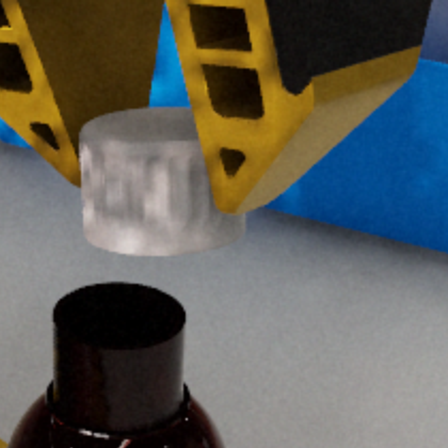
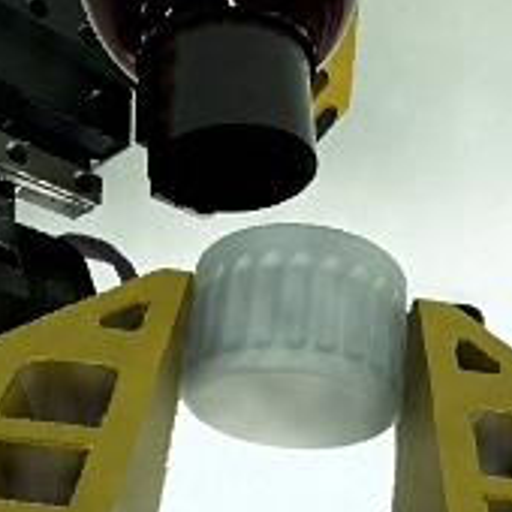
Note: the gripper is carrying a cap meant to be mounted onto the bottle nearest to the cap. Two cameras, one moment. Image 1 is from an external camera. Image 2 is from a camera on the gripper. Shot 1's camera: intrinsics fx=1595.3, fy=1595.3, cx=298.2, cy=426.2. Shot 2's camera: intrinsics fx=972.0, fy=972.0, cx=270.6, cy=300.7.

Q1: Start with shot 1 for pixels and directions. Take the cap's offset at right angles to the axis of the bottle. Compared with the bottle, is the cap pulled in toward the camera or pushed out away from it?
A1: Pulled in
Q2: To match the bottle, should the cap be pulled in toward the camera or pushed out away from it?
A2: Pushed out
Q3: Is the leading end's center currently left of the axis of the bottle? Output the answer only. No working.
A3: no
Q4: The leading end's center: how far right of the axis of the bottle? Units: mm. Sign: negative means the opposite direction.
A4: +8.2
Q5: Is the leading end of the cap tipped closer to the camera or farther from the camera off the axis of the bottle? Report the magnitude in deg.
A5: 10° closer
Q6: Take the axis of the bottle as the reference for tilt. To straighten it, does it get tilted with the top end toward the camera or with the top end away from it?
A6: Top toward
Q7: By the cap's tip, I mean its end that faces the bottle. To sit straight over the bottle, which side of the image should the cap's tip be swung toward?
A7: Left
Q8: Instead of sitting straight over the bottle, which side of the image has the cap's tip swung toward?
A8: Right
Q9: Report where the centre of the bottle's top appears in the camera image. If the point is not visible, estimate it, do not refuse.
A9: (119,315)
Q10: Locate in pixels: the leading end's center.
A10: (165,230)
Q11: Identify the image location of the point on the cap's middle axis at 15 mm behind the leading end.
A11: (161,150)
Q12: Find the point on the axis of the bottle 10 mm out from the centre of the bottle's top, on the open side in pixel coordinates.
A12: (120,269)
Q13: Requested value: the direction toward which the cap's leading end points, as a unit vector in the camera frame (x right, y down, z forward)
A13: [0.01, 0.91, 0.41]
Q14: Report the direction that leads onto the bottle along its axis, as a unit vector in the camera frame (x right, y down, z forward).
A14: [-0.08, 0.82, 0.56]
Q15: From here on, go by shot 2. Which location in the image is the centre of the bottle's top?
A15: (233,171)
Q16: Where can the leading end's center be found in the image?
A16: (300,283)
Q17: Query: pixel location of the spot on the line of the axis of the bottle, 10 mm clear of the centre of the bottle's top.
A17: (236,230)
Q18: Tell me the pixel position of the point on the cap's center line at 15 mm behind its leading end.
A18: (292,379)
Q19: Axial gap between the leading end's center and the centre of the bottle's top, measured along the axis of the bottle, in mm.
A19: 20.0 mm
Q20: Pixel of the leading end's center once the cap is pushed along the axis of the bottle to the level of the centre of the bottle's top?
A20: (289,161)
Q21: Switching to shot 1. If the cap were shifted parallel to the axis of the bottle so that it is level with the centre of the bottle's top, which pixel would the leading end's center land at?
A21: (162,324)
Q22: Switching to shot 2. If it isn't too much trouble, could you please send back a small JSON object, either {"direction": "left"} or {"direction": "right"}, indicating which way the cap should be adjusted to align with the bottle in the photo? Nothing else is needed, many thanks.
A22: {"direction": "left"}
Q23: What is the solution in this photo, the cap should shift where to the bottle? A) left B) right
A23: A
